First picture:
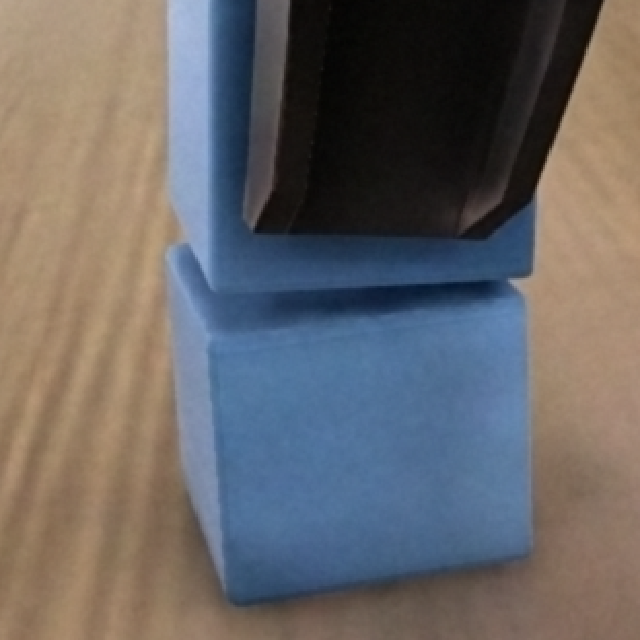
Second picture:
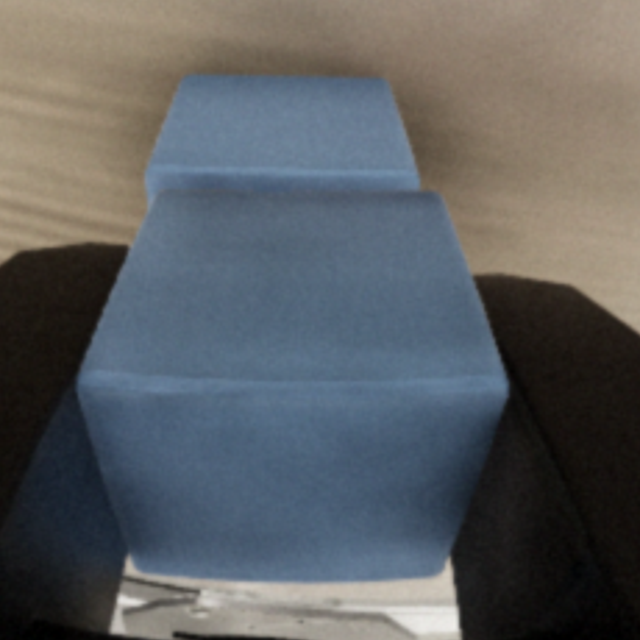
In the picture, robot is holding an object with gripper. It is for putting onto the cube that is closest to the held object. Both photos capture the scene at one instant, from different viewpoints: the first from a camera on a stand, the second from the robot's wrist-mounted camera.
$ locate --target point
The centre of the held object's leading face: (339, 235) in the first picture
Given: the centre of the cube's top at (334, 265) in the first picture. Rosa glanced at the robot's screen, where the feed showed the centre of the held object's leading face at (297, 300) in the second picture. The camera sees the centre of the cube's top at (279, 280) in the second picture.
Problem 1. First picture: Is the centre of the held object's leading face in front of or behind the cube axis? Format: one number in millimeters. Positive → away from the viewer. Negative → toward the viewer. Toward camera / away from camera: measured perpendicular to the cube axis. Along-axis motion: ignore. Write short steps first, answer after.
The first picture: leading end at (339, 235), cube at (334, 265)
The second picture: leading end at (297, 300), cube at (279, 280)
Let g be the gap along the axis, d the offset away from the first picture's camera, and s the offset to the right in the first picture
s ≈ 0.7 mm
In the first picture it looks 2.7 mm out along the axis: 0.95 g + 0.32 d = 2.7
In the second picture it looks 2.1 mm across the axis (right is positive): -0.99 d + 0.15 s = 2.1
Solving: g = 3.5 mm, d = -2.0 mm
Answer: -2.0

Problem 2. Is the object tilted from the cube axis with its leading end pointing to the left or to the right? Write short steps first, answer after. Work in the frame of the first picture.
Leading end at (339, 235)
10 mm back along its center line: (341, 131)
If it were straight, that would be at (331, 131)
The difference has a component of 10.2 px to the right
At about 10.98 px/mm, that's 10.2 / 10.98 = 0.9 mm
Its back end leans asin(0.9 / 10) = 5° that way, so its leading end points to the left
Answer: left

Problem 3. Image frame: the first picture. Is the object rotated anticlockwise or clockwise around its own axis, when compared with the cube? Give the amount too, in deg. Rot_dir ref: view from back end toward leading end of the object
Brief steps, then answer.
Across its leading end, its midline runs from (186, 243) to (487, 228)
Matched to the cube, that would run from (186, 242) to (487, 229)
So it's rolled about 1° anticlockwise
Answer: 1° anticlockwise

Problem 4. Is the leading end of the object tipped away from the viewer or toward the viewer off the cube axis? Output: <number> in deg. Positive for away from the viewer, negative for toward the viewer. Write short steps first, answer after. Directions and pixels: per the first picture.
Leading end at (339, 235)
10 mm back along its center line: (341, 131)
If it were straight, that would be at (331, 131)
The difference has a component of 0.2 px away from the viewer
At about 2.77 px/mm, that's 0.2 / 2.77 = 0.1 mm
Its back end leans asin(0.1 / 10) = 1° that way, so its leading end points toward the viewer
Answer: -1

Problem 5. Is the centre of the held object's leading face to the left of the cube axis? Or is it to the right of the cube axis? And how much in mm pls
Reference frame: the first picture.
0.7 mm right
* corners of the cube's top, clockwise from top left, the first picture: (162, 240), (441, 202), (530, 293), (204, 340)
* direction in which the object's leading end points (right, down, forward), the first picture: [-0.02, 0.96, 0.28]
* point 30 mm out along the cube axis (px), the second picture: (264, 518)
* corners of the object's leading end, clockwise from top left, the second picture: (152, 185), (445, 188), (413, 387), (176, 383)
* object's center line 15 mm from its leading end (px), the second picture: (295, 400)
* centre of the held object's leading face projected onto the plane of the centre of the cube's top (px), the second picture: (297, 279)
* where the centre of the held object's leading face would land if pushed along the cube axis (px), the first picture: (342, 271)
